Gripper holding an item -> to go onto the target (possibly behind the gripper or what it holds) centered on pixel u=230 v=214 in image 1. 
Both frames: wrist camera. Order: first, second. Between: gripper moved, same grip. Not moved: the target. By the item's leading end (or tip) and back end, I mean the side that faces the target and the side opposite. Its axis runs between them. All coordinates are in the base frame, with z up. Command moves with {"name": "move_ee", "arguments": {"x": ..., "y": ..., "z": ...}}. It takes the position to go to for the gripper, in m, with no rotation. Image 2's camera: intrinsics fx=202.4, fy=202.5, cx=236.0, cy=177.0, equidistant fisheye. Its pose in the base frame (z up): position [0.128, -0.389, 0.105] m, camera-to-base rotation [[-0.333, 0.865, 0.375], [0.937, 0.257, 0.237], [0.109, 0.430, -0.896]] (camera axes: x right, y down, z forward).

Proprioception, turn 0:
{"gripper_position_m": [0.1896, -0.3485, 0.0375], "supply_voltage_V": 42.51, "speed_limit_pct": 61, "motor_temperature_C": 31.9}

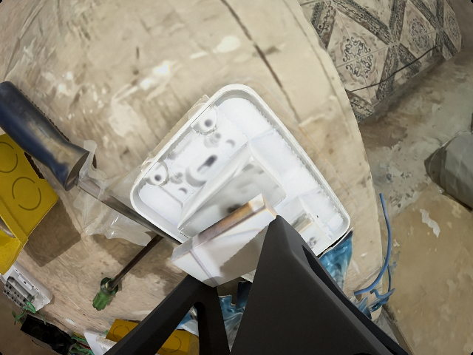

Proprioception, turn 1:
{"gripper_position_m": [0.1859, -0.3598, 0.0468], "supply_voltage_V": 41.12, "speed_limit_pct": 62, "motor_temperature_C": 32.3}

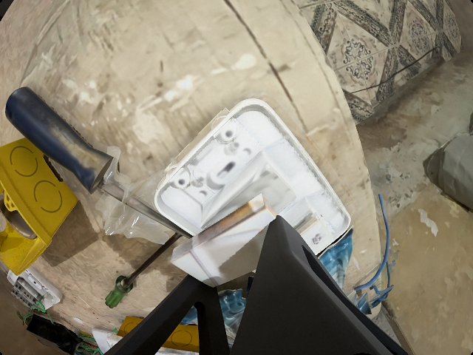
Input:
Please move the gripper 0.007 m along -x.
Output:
{"name": "move_ee", "arguments": {"x": 0.1789, "y": -0.3598, "z": 0.0468}}
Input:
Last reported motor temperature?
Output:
32.3 C
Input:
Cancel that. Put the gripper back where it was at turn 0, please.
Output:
{"name": "move_ee", "arguments": {"x": 0.1896, "y": -0.3485, "z": 0.0375}}
